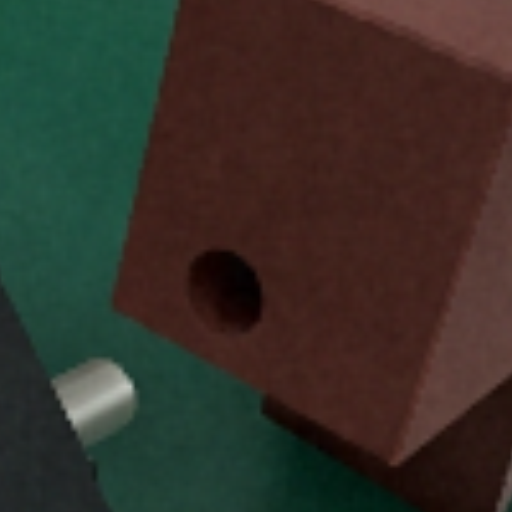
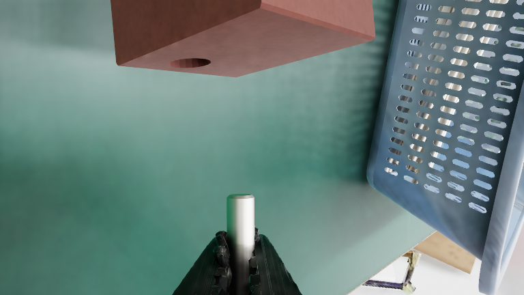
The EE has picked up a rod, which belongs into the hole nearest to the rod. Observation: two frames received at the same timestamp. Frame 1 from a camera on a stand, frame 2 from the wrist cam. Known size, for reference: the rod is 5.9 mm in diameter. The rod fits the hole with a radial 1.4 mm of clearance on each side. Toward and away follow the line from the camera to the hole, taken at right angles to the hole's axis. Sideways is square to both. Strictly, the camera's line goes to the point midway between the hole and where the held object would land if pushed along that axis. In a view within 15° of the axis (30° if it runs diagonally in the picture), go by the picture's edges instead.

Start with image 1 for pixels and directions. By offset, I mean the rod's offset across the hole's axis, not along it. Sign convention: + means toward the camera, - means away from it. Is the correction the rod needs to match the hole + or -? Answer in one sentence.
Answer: The correction is -.
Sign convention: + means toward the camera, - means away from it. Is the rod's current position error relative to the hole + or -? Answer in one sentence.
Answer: The error is +.
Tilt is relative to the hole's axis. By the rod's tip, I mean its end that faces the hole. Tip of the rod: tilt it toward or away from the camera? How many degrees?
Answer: Away, 5°
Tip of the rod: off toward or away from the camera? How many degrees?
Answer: Toward, 5°
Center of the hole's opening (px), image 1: [224, 292]
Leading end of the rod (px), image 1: [112, 390]
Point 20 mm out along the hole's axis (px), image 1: [99, 360]
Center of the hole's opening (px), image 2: [189, 63]
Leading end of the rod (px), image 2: [240, 194]
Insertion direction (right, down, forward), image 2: [-0.09, -1.00, 0.01]
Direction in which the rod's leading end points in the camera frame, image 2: [-0.01, -1.00, 0.02]
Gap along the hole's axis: 29 mm
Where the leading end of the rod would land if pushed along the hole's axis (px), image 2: [228, 62]
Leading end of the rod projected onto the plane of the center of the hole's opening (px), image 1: [295, 285]
